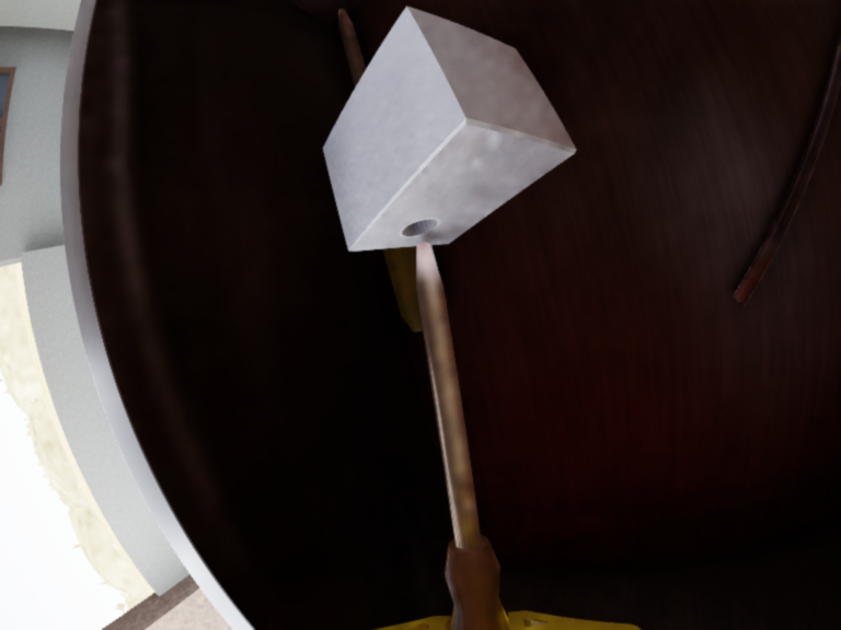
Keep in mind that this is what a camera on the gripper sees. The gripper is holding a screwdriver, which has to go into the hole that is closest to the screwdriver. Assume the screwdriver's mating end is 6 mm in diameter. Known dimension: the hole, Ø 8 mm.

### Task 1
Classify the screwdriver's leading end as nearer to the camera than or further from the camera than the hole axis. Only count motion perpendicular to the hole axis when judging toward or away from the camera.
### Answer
Further
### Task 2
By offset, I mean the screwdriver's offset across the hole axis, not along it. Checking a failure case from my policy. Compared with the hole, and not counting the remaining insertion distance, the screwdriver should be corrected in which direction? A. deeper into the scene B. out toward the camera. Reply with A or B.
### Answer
B
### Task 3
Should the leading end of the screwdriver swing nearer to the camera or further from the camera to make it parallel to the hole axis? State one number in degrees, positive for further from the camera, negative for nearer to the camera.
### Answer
-1
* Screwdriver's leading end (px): (423, 244)
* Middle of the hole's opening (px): (419, 228)
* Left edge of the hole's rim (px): (402, 233)
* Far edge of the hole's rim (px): (421, 234)
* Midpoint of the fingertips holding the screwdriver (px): (482, 629)
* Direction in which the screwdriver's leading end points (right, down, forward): [-0.15, -0.98, 0.15]
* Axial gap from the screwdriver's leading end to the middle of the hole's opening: 1.7 mm
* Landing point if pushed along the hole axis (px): (420, 237)
